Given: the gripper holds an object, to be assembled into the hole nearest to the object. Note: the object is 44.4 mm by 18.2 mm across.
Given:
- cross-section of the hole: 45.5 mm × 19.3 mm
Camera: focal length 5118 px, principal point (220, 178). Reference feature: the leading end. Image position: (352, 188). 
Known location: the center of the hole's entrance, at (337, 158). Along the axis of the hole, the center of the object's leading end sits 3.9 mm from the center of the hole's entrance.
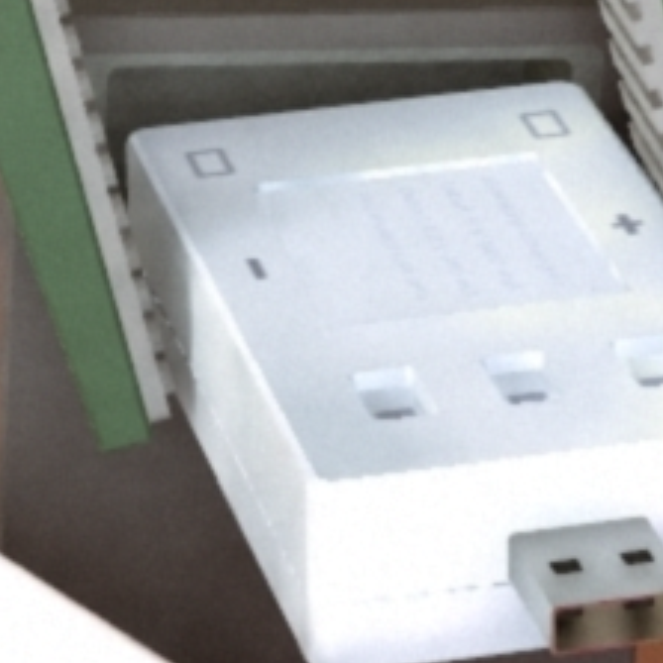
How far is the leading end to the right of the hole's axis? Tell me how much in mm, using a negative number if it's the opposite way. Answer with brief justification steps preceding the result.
Leading end at (352, 188), hole at (337, 158)
Gap along the axis ≈ 3.9 mm
Pushed straight in, it lands at (342, 174)
Its miss has a component of 5.3 px to the right
Scale that way ≈ 10.21 px/mm
Offset = 5.3 / 10.21 = 0.5 mm
Final answer: 0.5
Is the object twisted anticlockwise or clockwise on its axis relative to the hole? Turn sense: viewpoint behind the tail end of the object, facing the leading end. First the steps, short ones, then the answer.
Across its leading end, its midline runs from (125, 214) to (574, 162)
Matched to the hole, that would run from (126, 195) to (573, 180)
So it's rolled about 5° anticlockwise
Final answer: Anticlockwise
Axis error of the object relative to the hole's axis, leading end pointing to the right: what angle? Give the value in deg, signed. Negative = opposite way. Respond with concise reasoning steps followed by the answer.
Leading end at (352, 188)
50 mm back along its center line: (496, 426)
If it were straight, that would be at (489, 377)
The difference has a component of 8.9 px to the right
At about 11.27 px/mm, that's 8.9 / 11.27 = 0.8 mm
Its tail end leans asin(0.8 / 50) = 1° that way, so its leading end points to the left
Final answer: -1
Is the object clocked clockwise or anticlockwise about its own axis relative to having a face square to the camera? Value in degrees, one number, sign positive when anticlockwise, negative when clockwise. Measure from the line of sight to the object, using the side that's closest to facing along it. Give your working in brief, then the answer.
Across its leading end, its midline runs from (125, 214) to (574, 162)
Square to the camera, that would run from (154, 308) to (550, 67)
So it's rolled about 28° clockwise
Final answer: -28
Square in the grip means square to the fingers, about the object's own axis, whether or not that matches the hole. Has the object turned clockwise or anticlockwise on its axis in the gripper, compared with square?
Clockwise
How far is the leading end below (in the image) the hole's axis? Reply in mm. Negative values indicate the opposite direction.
1.6
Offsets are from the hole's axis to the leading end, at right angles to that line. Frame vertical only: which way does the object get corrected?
Toward the top
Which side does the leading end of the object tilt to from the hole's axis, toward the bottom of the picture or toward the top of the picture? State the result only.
Up
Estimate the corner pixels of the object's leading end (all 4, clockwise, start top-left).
(123, 126), (575, 75), (573, 247), (128, 301)
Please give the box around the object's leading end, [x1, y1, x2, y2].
[123, 75, 575, 301]
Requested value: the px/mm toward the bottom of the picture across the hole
9.9
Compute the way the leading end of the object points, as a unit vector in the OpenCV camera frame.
[-0.23, -0.41, 0.88]
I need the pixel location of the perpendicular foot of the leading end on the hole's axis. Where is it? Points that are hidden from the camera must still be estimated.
(346, 172)
